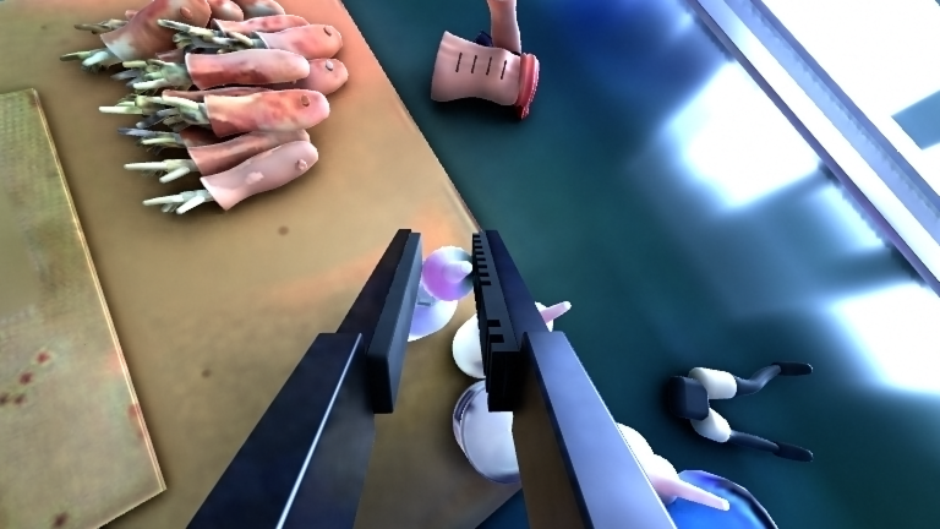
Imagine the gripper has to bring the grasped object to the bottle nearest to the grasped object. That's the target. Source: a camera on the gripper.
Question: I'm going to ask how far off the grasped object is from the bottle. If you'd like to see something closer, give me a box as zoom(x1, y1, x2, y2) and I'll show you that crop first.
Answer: zoom(400, 190, 570, 360)
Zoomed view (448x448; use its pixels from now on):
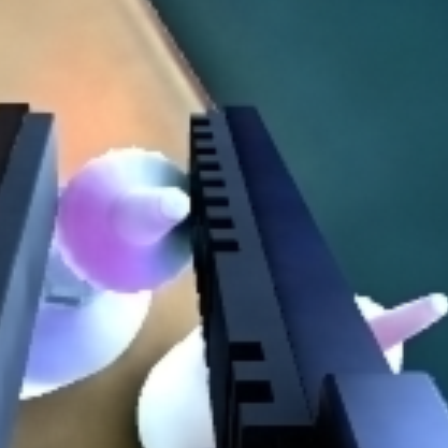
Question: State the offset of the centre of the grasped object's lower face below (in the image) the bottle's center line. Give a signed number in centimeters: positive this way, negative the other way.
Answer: 0.15
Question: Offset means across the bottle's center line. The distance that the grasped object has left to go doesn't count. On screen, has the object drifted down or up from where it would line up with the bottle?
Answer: Down
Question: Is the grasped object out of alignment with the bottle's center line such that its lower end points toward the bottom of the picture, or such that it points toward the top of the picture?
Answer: up
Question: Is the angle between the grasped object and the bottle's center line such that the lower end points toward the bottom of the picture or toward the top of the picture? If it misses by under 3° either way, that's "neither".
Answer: up
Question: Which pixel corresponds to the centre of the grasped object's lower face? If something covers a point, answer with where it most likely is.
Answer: (120, 224)
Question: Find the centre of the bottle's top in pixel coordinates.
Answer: (69, 256)
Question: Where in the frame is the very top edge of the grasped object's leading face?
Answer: (124, 156)
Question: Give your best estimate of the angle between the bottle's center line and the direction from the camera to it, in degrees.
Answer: 14°
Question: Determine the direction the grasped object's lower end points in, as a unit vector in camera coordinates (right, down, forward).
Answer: [-0.19, 0.08, 0.98]
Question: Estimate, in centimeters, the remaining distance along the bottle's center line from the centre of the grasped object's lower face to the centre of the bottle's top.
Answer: Unclear from nearly end-on: probably 2.30 to 3.60 cm. A side view would help.
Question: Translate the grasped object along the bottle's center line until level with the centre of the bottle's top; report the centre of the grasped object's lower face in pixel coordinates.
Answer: (100, 268)
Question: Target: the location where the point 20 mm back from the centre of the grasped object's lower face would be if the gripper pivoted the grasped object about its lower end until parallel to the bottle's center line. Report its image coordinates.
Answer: (146, 171)
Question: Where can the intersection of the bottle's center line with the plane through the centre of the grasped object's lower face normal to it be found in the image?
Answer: (83, 210)
